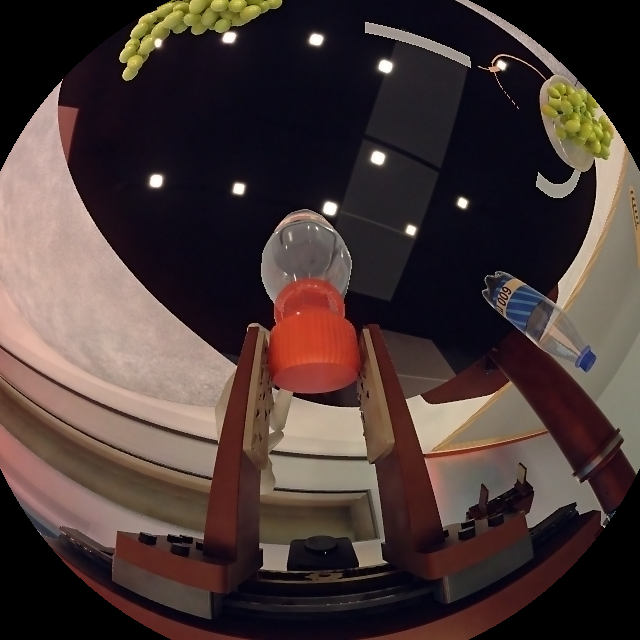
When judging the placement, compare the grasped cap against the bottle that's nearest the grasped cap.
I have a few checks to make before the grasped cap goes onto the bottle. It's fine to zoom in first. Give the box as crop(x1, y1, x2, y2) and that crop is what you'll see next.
crop(230, 260, 400, 430)
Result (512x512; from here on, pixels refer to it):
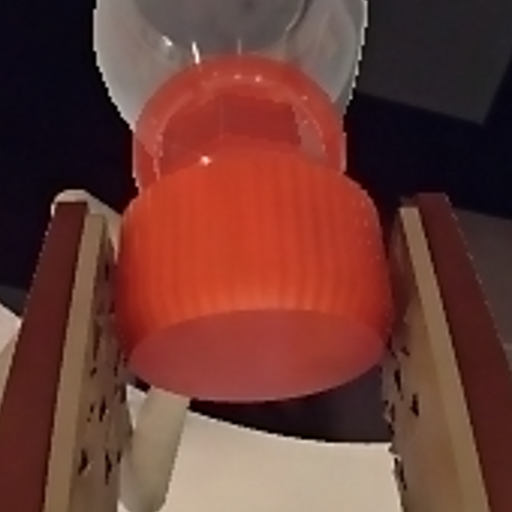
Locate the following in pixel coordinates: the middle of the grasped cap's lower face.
[249, 234]
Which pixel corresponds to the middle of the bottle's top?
[244, 219]
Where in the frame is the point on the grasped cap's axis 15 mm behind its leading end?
[256, 353]
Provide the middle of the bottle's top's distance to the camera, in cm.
9.4 cm
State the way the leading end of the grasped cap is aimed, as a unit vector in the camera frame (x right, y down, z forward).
[-0.07, -0.81, 0.58]
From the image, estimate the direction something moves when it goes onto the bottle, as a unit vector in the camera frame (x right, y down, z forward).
[-0.07, -0.50, 0.86]
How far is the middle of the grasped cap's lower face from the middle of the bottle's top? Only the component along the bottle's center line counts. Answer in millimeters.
7.7 mm
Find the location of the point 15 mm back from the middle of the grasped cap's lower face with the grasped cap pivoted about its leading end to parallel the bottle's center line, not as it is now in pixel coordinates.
[256, 318]
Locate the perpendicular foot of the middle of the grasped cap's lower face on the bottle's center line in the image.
[247, 254]
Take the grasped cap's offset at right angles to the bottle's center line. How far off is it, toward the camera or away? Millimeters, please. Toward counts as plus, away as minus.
+2.8 mm
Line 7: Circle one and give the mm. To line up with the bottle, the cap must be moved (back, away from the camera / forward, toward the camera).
Back, away from the camera, 2.8 mm
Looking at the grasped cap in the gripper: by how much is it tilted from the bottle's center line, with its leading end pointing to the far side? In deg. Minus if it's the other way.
-25
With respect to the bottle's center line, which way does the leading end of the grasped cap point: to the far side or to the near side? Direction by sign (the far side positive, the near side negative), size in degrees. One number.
-25
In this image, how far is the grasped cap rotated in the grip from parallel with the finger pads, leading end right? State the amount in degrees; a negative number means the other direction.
-1
